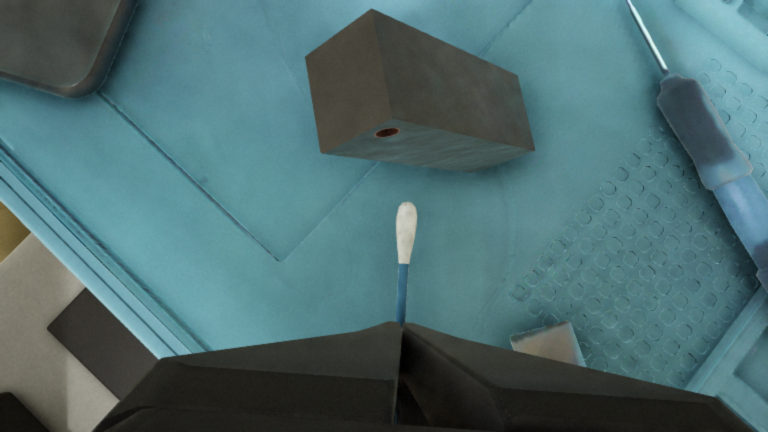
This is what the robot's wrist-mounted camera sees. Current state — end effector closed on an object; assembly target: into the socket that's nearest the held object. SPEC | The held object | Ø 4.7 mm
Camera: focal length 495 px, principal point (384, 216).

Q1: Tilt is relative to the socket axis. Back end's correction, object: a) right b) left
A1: a
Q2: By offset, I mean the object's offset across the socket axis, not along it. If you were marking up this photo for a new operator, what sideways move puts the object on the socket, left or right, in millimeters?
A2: Left, 1.7 mm
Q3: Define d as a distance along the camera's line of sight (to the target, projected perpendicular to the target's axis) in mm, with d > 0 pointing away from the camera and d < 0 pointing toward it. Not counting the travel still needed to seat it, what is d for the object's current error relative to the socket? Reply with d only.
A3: 2.1
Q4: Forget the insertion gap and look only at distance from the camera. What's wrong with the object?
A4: Too far from the camera.
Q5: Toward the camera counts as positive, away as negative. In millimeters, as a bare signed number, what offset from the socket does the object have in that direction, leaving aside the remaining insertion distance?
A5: -2.1
